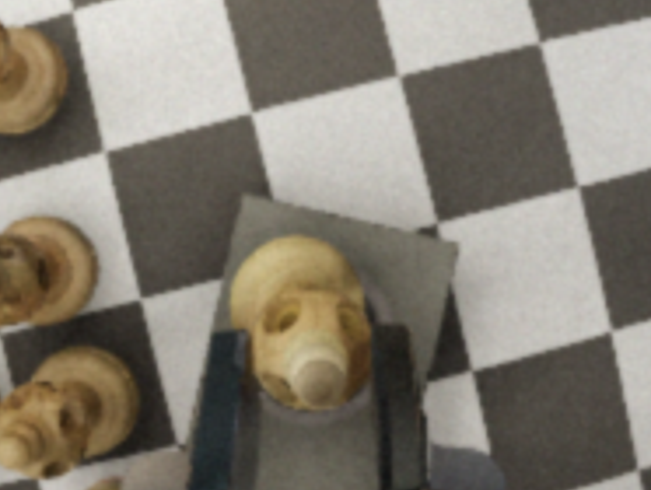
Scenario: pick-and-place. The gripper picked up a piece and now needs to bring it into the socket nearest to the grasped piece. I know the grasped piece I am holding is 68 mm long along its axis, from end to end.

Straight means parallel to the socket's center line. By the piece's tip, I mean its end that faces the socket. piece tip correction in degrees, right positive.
4.0
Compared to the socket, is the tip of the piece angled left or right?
Left.
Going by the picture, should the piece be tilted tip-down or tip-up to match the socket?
tip-down
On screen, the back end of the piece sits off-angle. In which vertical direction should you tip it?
Up
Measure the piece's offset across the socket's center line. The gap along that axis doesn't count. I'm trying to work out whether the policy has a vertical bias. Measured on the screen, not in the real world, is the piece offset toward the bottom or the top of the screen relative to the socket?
Top
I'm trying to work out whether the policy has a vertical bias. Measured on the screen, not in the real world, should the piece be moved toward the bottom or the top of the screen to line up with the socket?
Bottom
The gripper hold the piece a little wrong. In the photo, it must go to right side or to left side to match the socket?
Right side
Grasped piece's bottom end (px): [295, 301]
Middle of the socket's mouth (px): [312, 342]
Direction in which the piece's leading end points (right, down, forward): [-0.05, -0.12, 0.99]
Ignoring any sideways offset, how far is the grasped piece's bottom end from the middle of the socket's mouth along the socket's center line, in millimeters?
Unclear when looking along the axis: about 0 to 10 mm. A look from the side would settle it.
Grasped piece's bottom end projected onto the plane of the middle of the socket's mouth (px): [295, 299]
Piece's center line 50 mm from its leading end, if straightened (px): [294, 320]
